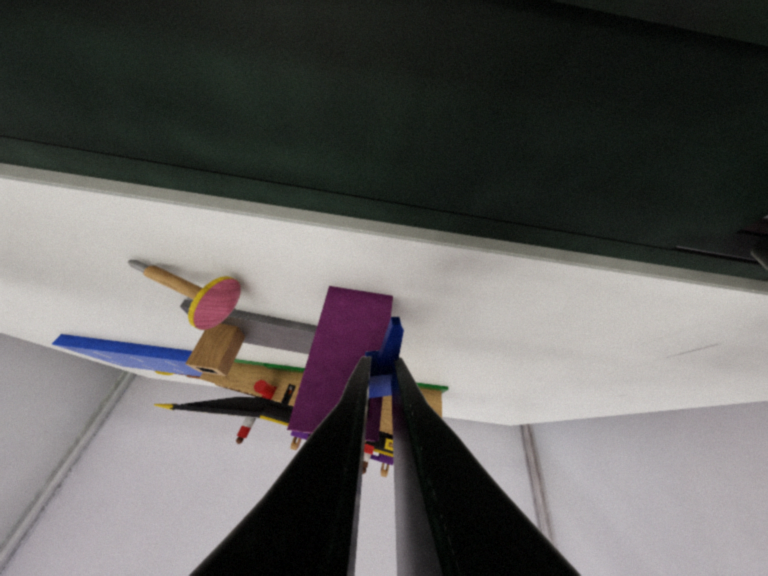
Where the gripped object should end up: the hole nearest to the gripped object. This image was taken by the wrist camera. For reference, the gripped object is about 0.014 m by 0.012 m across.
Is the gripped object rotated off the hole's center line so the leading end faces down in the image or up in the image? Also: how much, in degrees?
10° down
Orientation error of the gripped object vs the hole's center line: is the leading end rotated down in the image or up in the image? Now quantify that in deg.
10° down
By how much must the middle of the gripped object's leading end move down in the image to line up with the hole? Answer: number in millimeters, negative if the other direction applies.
+6.6
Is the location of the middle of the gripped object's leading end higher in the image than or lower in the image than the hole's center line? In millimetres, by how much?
6.6 mm higher
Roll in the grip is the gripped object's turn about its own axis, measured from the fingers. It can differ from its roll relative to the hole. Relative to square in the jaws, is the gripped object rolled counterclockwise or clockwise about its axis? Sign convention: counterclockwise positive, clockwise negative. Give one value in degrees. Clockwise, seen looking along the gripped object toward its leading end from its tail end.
+9
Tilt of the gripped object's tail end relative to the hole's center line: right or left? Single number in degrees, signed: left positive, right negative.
+4
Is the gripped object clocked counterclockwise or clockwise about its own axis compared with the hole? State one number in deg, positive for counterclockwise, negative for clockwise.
+13
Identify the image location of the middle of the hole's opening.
[358, 401]
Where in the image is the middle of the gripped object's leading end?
[379, 385]
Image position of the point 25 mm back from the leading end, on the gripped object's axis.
[381, 364]
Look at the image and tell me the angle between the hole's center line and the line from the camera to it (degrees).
7
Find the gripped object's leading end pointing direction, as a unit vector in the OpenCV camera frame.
[-0.04, 0.69, 0.73]
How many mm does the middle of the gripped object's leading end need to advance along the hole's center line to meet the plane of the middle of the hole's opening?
Hard to tell when looking along the axis: about 5 to 20 mm. A side view would help.
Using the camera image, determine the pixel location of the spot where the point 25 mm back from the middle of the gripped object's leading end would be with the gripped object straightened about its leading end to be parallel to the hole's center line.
[385, 373]
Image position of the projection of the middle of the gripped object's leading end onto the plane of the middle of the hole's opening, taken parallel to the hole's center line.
[378, 388]
